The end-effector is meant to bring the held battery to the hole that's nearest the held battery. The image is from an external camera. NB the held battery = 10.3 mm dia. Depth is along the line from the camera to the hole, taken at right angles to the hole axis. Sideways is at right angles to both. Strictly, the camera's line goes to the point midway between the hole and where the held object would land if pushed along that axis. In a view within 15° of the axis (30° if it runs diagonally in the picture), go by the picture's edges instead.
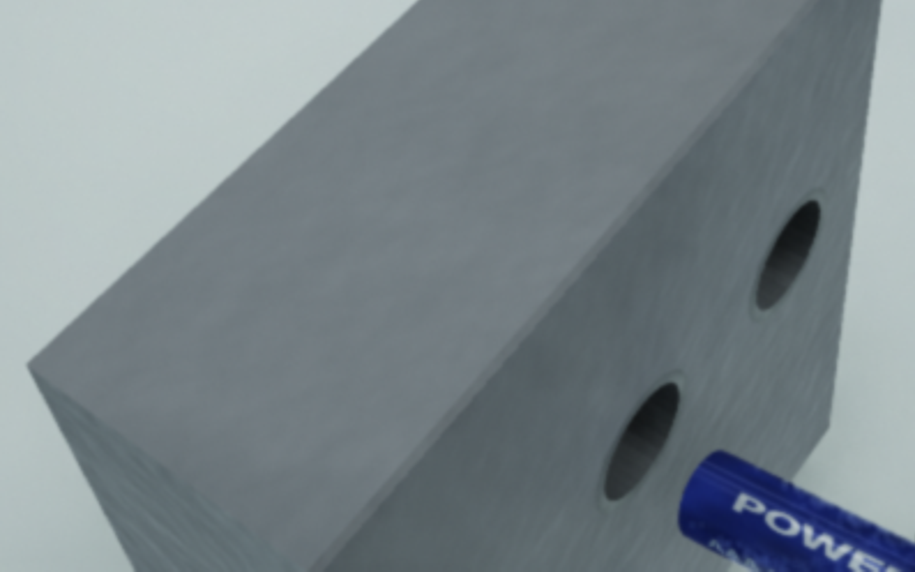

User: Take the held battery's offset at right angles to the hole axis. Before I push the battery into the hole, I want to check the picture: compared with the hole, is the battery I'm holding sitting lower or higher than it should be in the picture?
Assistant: lower

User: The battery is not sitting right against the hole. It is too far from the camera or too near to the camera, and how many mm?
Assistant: Too far from the camera, by 3.2 mm.

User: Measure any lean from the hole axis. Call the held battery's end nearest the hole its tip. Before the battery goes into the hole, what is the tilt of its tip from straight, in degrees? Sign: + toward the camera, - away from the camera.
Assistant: -11°

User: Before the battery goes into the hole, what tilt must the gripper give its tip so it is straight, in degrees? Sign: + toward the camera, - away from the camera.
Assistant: +11°

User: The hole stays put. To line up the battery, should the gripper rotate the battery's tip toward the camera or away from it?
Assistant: Rotate the tip 11° toward the camera.

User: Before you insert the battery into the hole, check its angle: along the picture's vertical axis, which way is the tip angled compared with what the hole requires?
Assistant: Down

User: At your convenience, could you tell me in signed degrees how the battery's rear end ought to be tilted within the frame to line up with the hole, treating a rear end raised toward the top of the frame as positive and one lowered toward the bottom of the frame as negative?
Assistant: -4°
